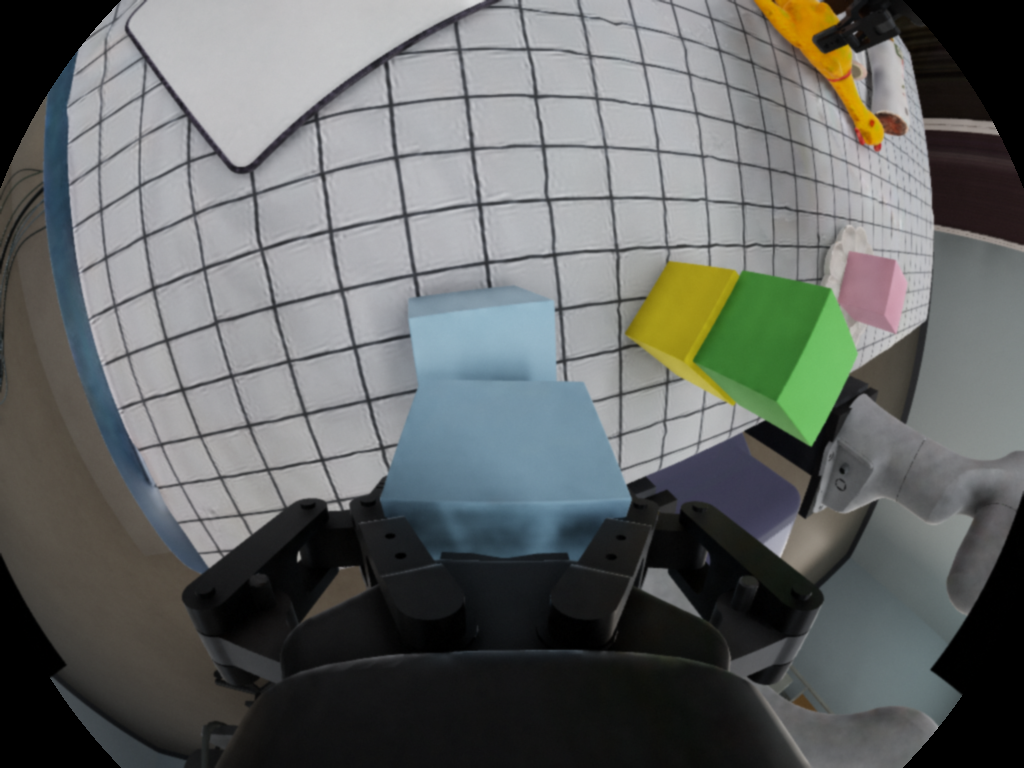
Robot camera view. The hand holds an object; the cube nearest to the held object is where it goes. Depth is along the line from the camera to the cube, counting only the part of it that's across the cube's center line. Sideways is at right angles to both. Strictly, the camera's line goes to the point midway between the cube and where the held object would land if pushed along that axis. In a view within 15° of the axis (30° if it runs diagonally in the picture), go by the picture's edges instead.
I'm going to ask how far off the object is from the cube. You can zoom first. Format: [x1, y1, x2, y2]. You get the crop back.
[270, 240, 660, 630]
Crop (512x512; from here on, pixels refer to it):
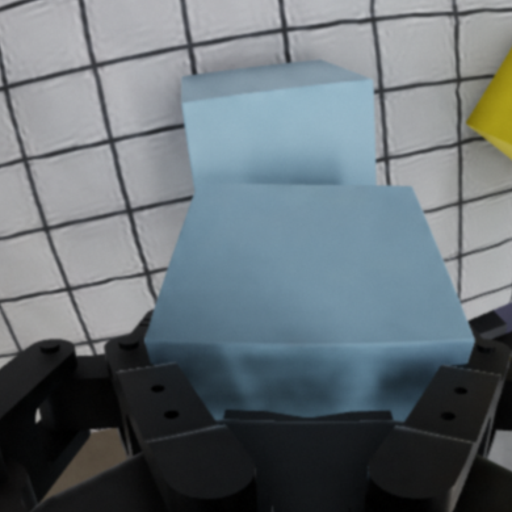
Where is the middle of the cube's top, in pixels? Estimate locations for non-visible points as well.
(289, 182)
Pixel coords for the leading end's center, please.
(303, 271)
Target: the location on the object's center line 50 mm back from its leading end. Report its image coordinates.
(306, 381)
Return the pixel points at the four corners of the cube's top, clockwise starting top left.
(179, 102), (374, 78), (379, 247), (210, 279)
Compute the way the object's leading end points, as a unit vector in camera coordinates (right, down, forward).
[-0.04, -0.48, 0.88]
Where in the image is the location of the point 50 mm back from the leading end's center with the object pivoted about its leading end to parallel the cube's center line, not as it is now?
(347, 359)
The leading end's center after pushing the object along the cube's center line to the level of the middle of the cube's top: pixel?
(289, 242)
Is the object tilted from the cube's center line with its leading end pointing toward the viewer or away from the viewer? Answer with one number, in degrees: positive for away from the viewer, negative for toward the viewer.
-2
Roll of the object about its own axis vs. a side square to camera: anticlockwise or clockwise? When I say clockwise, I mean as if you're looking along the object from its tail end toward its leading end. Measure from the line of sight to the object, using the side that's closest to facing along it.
clockwise
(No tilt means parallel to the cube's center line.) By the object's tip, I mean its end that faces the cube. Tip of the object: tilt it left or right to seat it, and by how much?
Left by 15°
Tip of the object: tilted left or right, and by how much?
Right by 15°
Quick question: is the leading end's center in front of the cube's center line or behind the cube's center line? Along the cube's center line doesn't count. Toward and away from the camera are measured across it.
behind
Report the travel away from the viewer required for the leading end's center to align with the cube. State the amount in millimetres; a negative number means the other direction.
-23
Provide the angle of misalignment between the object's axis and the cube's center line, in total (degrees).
15 degrees
